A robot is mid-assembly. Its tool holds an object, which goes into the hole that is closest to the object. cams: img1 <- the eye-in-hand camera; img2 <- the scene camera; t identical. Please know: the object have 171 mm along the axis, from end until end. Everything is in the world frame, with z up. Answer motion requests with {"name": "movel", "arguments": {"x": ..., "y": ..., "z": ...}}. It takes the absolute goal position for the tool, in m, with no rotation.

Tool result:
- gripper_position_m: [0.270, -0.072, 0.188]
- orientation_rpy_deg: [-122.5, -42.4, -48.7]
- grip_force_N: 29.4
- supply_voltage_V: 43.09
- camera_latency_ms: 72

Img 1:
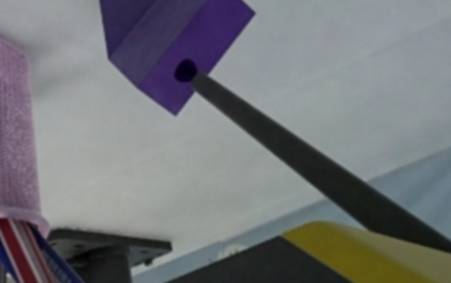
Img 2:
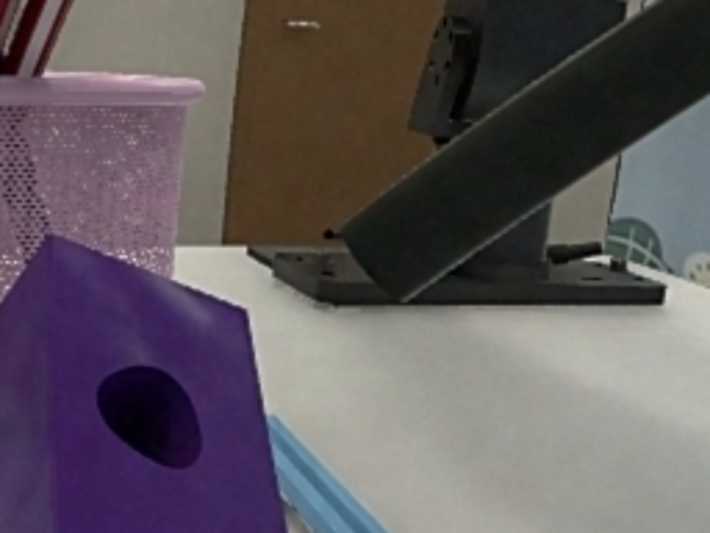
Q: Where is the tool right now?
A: [0.270, -0.072, 0.188]
